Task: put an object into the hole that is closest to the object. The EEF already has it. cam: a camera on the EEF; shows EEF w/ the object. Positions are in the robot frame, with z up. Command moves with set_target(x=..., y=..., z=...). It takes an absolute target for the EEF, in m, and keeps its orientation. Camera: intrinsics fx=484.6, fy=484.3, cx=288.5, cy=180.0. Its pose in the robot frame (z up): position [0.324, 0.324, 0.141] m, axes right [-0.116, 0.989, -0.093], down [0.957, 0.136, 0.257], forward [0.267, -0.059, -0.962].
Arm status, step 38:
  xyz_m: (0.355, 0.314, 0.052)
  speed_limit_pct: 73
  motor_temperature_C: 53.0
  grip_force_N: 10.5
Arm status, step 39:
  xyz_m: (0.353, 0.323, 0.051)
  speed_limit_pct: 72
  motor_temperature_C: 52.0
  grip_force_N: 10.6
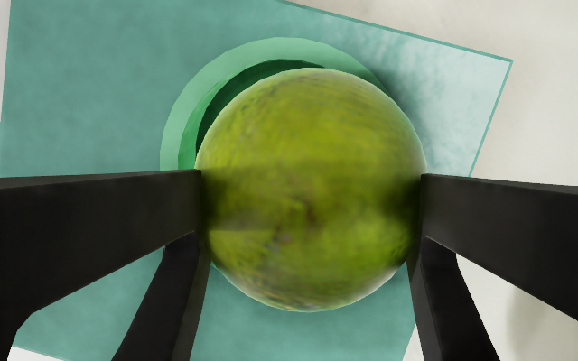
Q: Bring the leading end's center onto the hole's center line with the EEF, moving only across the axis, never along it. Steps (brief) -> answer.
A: Now at (0.353, 0.323, 0.051)
Move by (0.000, -0.006, 0.000)
x: 0.353 + 0.000 = 0.353
y: 0.323 - 0.006 = 0.317
z: 0.051 + 0.000 = 0.051
So: set_target(x=0.353, y=0.317, z=0.051)
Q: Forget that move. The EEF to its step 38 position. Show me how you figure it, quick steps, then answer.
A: Now at (0.353, 0.323, 0.051)
Move by (0.002, -0.009, 0.001)
x: 0.353 + 0.002 = 0.355
y: 0.323 - 0.009 = 0.314
z: 0.051 + 0.001 = 0.052
So: set_target(x=0.355, y=0.314, z=0.052)
